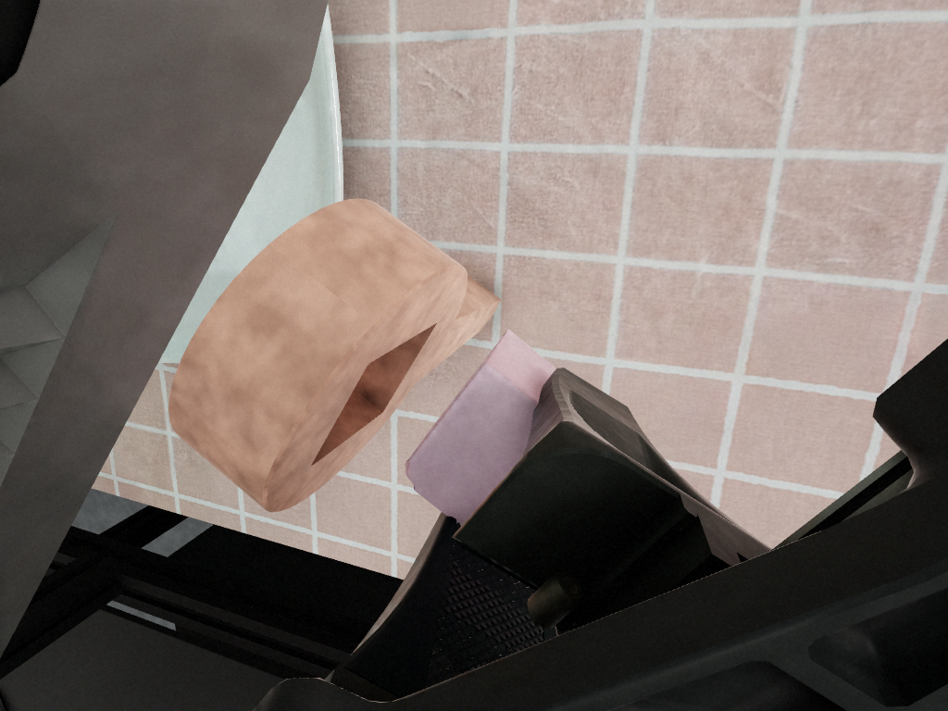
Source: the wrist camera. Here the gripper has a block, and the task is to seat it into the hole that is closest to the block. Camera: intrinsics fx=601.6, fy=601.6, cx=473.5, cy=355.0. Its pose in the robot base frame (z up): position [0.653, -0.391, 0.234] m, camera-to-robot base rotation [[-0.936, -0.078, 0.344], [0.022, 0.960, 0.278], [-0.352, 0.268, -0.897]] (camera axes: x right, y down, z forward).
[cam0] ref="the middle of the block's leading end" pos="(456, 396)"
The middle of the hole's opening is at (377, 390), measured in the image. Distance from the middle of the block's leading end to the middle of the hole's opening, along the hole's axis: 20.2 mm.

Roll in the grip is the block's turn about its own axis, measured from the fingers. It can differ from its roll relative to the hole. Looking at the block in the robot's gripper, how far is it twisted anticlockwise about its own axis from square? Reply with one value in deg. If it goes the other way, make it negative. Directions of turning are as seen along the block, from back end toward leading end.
-9
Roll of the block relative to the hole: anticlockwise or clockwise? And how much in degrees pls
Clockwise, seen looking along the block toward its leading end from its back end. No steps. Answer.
Clockwise, 10°
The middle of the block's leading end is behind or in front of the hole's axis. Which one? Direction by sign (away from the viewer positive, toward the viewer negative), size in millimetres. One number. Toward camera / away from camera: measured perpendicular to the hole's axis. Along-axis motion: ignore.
-16.9
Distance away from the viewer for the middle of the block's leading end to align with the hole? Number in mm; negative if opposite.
16.9
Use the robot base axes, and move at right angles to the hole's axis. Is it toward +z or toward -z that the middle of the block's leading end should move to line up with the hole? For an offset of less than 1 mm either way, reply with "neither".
-z
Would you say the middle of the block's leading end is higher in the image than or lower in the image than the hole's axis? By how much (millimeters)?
Higher, 11.4 mm
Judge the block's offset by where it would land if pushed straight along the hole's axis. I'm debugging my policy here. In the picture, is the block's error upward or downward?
Upward
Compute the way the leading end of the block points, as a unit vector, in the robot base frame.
[0.79, -0.60, 0.11]
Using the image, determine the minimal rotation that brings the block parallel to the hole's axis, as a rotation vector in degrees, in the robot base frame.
[3, 5, 4]
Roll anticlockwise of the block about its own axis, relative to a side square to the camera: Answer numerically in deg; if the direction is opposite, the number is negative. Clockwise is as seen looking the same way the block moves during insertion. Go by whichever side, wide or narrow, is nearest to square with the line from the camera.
20
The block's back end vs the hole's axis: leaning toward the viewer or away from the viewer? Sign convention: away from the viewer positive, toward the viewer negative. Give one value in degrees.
7
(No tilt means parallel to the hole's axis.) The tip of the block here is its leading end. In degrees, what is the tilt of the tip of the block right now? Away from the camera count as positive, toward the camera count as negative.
-7°
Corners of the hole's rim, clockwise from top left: (370, 359), (437, 323), (381, 414), (310, 467)
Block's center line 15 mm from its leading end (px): (504, 434)
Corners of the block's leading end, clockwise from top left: (508, 328), (489, 356), (395, 476), (432, 426)
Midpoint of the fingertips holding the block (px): (537, 444)
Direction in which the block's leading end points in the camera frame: [-0.79, -0.61, 0.01]
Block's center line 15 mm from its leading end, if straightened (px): (505, 434)
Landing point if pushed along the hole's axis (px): (392, 347)
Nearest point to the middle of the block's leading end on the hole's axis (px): (434, 436)
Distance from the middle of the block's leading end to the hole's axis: 20.3 mm
